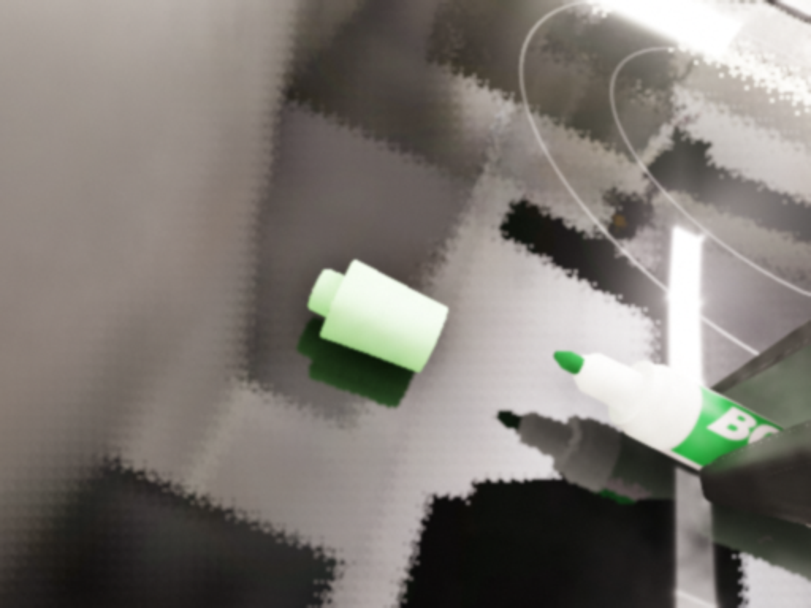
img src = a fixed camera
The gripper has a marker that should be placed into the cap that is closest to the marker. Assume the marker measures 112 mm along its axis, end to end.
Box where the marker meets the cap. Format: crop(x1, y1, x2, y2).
crop(370, 160, 730, 520)
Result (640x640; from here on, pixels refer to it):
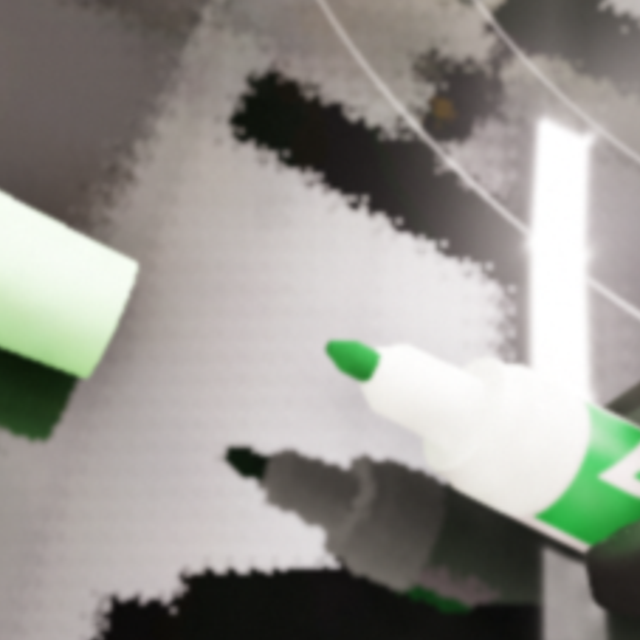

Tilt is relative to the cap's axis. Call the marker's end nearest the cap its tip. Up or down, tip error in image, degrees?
Up 3°

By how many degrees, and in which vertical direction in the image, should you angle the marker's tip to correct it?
3° down

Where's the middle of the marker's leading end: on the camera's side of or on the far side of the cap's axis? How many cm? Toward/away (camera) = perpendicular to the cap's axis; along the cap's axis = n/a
Unclear from this view: somewhere between 1.3 cm to the camera's side and 0.2 cm to the far side. A closer look or another angle would help.

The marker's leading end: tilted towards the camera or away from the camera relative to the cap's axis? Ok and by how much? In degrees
3° towards

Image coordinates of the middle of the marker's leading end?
(327, 345)

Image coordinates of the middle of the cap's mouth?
(111, 320)

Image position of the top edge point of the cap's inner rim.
(134, 268)

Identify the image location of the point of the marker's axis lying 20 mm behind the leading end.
(468, 417)

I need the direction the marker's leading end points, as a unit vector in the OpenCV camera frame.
[-0.89, -0.45, -0.07]

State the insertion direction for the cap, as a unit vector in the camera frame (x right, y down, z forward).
[-0.91, -0.41, -0.03]

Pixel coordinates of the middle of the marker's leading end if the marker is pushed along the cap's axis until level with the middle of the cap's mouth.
(139, 261)

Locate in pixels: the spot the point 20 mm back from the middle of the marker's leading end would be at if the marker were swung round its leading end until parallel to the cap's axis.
(474, 411)
